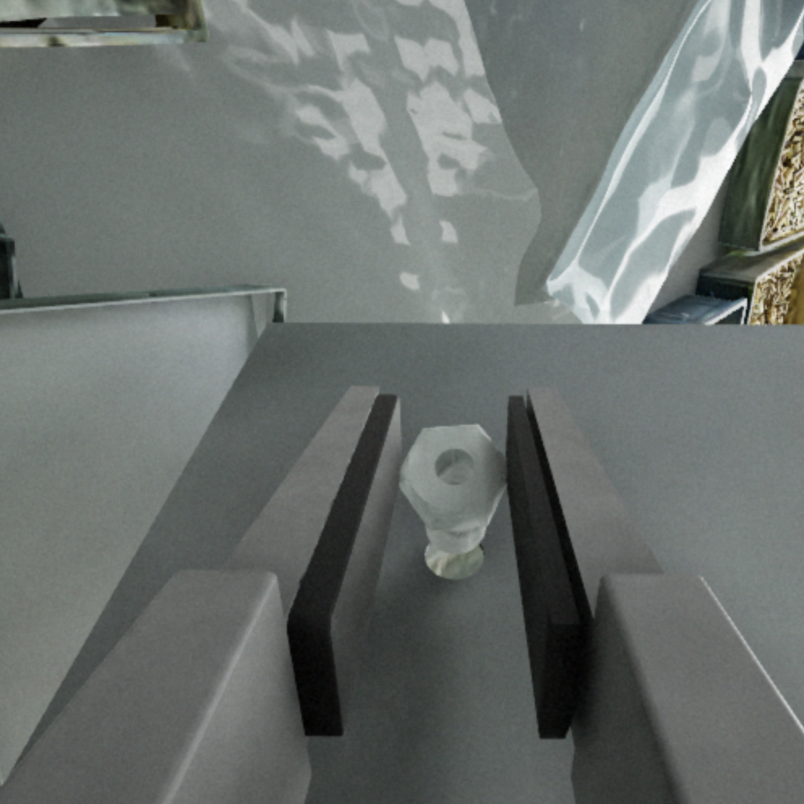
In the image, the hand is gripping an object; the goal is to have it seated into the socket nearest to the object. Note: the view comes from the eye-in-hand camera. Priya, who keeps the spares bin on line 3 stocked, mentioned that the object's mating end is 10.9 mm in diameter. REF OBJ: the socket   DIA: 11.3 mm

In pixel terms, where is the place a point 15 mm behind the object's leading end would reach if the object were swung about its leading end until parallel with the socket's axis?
[454, 466]

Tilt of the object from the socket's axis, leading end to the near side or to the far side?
Far side

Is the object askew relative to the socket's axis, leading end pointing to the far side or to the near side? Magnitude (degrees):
21 deg to the far side

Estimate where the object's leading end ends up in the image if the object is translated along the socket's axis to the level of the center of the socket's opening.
[456, 553]

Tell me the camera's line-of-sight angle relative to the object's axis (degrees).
20

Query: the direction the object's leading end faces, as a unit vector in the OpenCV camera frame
[0.00, 0.47, 0.88]

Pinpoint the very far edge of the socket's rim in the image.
[454, 532]

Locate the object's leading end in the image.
[455, 526]

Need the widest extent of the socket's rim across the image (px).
59

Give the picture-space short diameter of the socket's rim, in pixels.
47

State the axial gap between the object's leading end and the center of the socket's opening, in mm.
8.0

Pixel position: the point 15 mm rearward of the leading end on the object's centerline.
[455, 494]

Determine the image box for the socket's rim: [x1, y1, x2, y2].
[425, 532, 484, 579]

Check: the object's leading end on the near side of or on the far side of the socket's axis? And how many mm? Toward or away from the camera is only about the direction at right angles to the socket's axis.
0.3 mm to the far side

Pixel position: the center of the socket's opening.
[454, 555]

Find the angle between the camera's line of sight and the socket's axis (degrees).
38
